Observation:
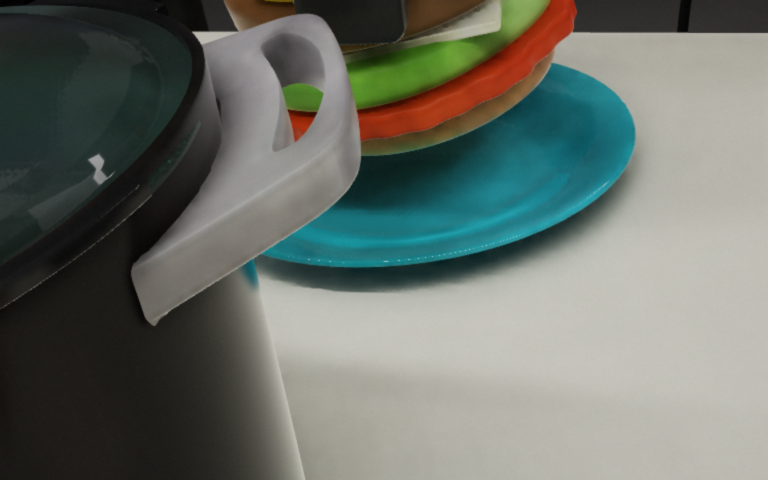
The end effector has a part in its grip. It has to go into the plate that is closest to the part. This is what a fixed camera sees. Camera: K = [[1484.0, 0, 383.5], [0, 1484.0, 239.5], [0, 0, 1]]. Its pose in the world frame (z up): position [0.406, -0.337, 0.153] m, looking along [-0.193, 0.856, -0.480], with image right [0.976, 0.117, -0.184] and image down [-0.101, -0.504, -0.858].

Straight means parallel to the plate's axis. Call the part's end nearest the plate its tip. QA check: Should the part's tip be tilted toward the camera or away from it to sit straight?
The tip should be tilted 3.7° toward the camera.
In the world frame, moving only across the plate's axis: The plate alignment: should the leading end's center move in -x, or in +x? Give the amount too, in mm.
-x, 2.3 mm
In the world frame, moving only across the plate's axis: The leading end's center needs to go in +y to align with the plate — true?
no
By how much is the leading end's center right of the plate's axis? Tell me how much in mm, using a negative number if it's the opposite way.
5.1
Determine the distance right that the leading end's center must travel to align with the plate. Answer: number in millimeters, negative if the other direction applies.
-5.1
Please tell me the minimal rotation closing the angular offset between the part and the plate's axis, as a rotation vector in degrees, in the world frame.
[-5, 6, 0]
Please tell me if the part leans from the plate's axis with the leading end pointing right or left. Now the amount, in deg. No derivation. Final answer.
right, 7.0°
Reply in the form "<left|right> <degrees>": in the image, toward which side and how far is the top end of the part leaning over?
left 7.0
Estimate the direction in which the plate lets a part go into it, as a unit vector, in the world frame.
[0.00, 0.00, -1.00]
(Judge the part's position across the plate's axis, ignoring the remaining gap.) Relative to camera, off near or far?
Far
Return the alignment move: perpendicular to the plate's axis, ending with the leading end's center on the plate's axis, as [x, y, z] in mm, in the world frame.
[-2.3, -16.2, 0.0]
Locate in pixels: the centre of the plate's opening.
(415,151)
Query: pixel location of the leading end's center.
(426,88)
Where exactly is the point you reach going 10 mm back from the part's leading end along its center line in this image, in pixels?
(414,51)
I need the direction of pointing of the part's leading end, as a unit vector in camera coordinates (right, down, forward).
[0.30, 0.80, 0.53]
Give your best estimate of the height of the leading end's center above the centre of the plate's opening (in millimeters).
8.0 mm
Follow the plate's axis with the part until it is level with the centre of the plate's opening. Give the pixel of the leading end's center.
(432,119)
